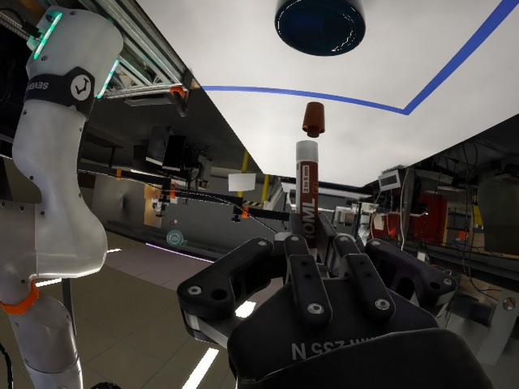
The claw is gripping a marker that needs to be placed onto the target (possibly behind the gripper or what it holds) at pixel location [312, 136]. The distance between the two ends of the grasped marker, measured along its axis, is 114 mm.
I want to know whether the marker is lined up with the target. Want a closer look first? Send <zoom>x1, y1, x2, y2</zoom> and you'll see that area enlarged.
<zoom>270, 110, 370, 210</zoom>
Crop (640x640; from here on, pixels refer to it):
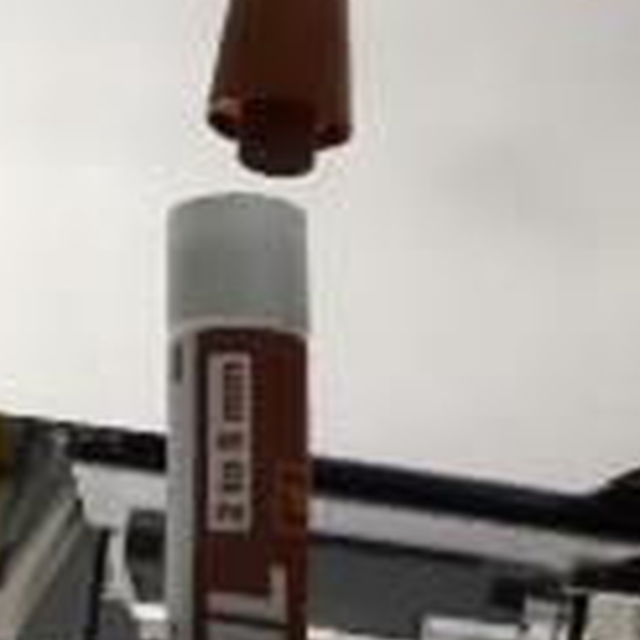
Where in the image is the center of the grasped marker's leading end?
(237, 217)
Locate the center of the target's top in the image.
(274, 166)
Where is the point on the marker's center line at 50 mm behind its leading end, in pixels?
(236, 617)
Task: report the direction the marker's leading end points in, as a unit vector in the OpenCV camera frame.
[0.04, -0.99, 0.13]
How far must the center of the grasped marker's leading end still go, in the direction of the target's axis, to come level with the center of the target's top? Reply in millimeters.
7 mm
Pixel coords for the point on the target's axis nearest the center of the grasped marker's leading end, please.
(269, 218)
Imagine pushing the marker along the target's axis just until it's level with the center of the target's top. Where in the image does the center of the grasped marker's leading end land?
(242, 165)
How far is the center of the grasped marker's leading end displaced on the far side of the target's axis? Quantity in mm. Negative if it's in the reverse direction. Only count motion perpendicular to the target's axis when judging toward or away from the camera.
1
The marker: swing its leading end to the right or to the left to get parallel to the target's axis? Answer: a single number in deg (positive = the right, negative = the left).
7
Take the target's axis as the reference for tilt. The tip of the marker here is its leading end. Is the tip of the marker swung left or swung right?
It's swung left.
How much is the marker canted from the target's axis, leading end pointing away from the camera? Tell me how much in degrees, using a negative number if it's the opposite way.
3
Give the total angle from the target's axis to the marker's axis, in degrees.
7°
